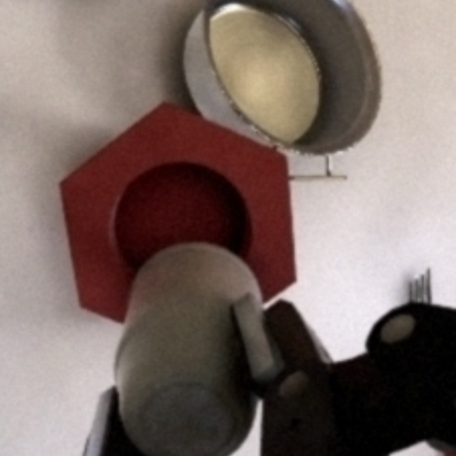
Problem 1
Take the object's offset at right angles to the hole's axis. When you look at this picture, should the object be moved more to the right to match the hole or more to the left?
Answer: left

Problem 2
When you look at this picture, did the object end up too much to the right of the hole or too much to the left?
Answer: right

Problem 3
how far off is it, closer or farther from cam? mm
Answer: farther, 24.1 mm

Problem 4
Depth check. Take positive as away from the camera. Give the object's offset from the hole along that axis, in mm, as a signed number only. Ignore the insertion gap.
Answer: +24.1

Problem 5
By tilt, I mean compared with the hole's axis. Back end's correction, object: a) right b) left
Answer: a

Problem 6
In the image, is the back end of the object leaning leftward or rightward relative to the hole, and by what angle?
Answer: Leftward, 3.5°
